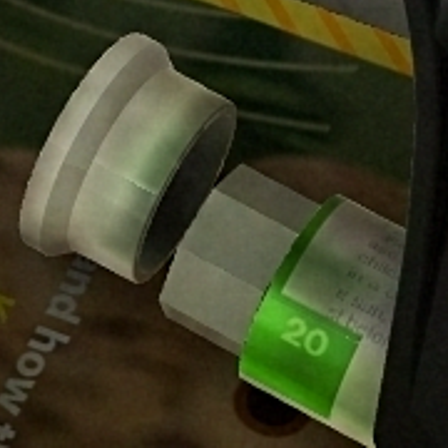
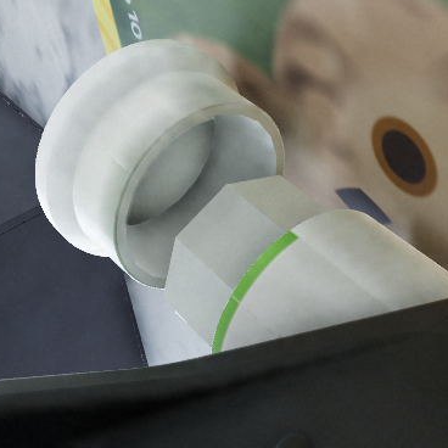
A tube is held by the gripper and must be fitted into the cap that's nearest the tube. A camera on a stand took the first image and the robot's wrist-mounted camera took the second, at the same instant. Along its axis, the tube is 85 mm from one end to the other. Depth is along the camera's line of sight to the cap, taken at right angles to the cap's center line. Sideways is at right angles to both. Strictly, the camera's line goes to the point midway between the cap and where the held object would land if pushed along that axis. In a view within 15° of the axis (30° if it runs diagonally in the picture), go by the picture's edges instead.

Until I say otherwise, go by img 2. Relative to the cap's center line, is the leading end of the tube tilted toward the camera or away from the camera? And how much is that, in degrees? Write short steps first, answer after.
If it were straight, the tube would be seen about 53° from end-on
It's seen about 52° from end-on
Its tail end leans 53 - 52 = 1° toward the camera, so its leading end points away from the camera
Answer: 1° away
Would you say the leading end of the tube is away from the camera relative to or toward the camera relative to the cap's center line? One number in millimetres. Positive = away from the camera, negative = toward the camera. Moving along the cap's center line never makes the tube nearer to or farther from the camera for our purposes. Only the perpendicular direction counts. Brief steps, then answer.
Img 2: leading end at [235, 251], cap at [205, 198]
Img 1: leading end at [203, 239], cap at [186, 193]
Let g be the gap along the axis, d the offset away from img 2's camera, and s the offset downward in img 2
s ≈ 2.8 mm
In img 2 it looks 7.7 mm out along the axis: 0.76 g + 0.66 d - 0.01 s = 7.7
In img 1 it looks 4.6 mm across the axis (down is positive): 0.99 d - 0.11 s = 4.6
Solving: g = 5.9 mm, d = 5.0 mm
Answer: +5.0
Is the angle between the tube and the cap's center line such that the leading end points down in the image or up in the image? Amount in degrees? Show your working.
Leading end at [235, 251]
10 mm back along its center line: [283, 292]
If it were straight, that would be at [283, 291]
The difference has a component of 1.3 px down in the image
At about 7.9 px/mm, that's 1.3 / 7.9 = 0.2 mm
Its tail end leans asin(0.2 / 10) = 1° that way, so its leading end points up in the image
Answer: 1° up
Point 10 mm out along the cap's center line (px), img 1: [247, 226]
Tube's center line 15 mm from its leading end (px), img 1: [296, 289]
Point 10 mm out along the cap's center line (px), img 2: [250, 235]
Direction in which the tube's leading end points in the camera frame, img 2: [-0.60, -0.41, 0.69]
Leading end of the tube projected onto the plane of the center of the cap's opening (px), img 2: [209, 229]
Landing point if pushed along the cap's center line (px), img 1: [166, 219]
